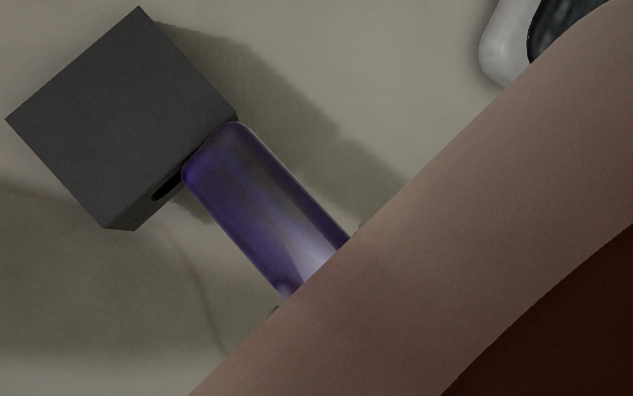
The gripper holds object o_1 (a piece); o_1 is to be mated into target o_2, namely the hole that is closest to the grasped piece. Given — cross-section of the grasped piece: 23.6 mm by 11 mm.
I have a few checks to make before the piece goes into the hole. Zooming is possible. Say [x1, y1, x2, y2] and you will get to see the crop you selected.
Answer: [50, 80, 330, 360]
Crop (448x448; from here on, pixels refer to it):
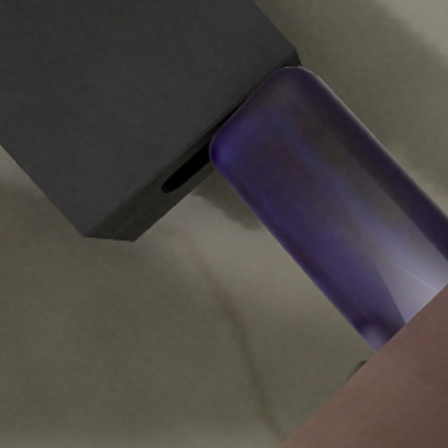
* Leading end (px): (250, 104)
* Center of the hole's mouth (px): (216, 145)
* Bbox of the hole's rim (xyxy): [160, 96, 270, 193]
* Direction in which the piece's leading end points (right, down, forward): [-0.66, -0.71, 0.22]
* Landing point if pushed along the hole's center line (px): (247, 100)
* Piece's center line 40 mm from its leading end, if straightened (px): (407, 275)

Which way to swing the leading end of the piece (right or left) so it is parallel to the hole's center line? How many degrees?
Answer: Left, 0.8 degrees

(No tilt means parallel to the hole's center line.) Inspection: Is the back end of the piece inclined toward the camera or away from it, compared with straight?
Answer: The back end is inclined 10.8° toward the camera.

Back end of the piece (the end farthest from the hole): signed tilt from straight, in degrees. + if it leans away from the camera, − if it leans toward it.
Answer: -10.8°

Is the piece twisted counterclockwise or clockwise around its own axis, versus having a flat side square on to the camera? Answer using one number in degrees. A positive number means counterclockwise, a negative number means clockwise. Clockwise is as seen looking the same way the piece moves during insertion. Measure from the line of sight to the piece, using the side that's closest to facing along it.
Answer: +13.3

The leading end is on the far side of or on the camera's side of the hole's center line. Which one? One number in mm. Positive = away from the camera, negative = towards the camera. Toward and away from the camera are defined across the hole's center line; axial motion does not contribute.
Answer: -10.6

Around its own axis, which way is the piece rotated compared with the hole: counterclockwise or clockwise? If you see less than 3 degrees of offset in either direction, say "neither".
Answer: Counterclockwise

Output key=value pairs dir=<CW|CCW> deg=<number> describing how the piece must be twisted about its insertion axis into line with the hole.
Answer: dir=CW deg=13.7
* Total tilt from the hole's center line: 10.8 degrees
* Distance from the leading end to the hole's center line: 14.0 mm
